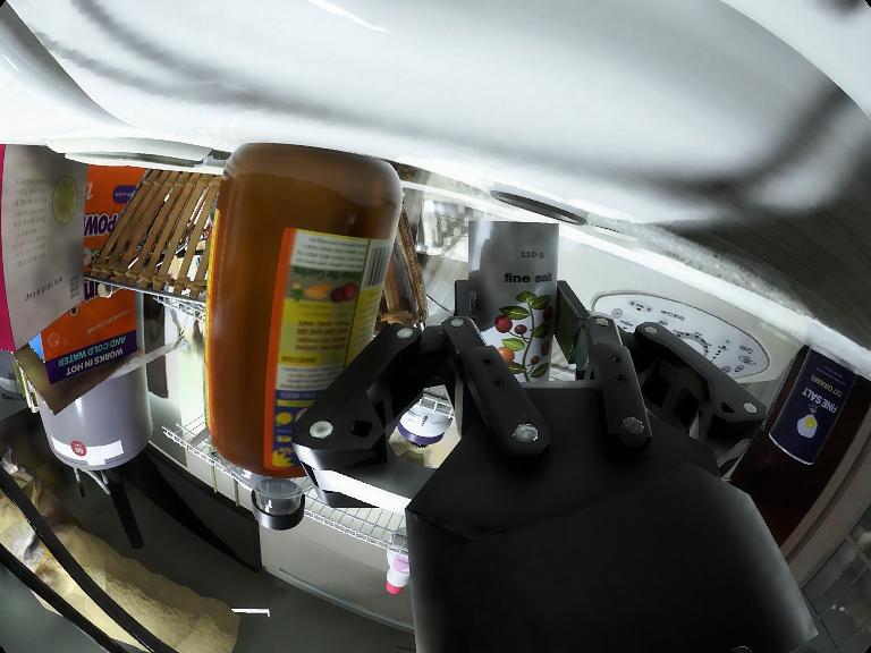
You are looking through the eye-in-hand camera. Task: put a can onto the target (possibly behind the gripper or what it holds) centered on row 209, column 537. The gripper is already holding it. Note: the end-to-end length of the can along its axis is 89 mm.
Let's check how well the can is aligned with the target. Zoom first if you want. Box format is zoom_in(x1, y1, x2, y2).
zoom_in(380, 160, 630, 410)
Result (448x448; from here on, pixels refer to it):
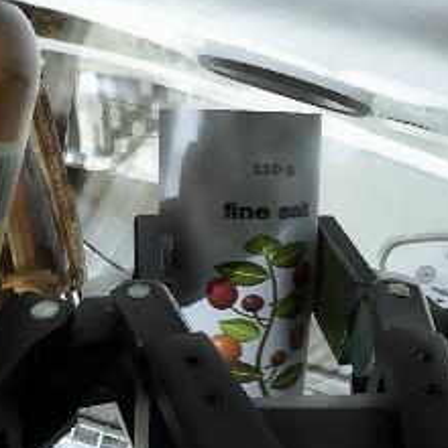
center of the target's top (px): [283, 89]
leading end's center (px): [240, 110]
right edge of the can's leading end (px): [322, 113]
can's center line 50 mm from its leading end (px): [234, 304]
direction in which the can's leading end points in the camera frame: [-0.01, -0.96, -0.28]
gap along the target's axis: 7 mm
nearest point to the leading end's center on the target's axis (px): [274, 118]
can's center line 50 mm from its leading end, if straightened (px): [182, 296]
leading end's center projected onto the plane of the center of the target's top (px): [248, 83]
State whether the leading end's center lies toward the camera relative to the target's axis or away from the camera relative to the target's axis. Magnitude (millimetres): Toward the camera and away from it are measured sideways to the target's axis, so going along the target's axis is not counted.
Unclear from this view: probably between 12 mm away and 36 mm away. A closer look or another angle would help.
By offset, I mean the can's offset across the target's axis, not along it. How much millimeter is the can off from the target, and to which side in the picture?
8 mm to the left
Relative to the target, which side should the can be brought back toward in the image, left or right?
Right
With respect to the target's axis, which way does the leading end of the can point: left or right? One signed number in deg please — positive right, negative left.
-16
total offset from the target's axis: 19 mm
